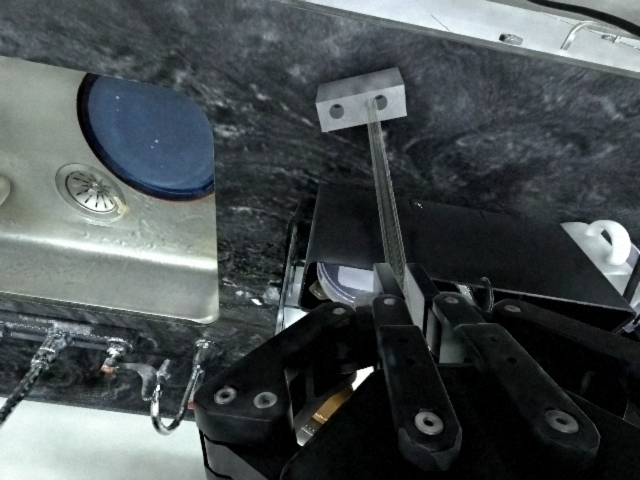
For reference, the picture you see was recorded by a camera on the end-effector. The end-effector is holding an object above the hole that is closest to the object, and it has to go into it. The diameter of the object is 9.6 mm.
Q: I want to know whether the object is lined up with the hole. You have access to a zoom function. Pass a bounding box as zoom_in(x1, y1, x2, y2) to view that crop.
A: zoom_in(320, 50, 420, 150)
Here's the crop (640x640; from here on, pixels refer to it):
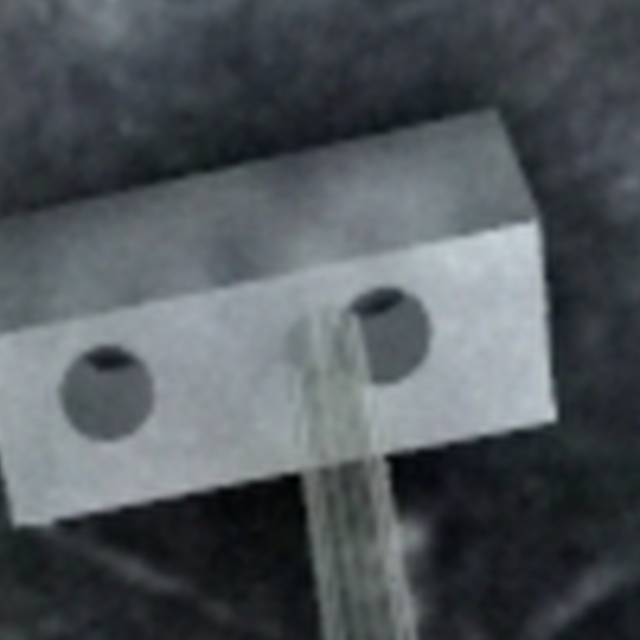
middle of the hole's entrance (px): [382, 337]
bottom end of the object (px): [323, 339]
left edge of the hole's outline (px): [334, 350]
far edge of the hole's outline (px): [390, 385]
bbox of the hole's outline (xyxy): [333, 287, 431, 386]
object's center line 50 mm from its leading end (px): [357, 554]
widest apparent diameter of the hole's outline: 103 px
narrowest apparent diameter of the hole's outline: 94 px
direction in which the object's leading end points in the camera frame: [0.02, -0.74, 0.67]
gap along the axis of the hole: 4 mm
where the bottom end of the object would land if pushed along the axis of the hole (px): [321, 330]
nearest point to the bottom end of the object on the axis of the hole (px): [384, 347]
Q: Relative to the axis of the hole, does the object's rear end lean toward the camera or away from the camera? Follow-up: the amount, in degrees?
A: away, 7°
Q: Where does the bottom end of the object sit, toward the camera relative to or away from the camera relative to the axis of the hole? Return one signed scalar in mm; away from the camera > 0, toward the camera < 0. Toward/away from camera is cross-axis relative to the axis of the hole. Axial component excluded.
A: -3
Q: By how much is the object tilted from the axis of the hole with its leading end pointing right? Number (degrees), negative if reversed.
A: 0
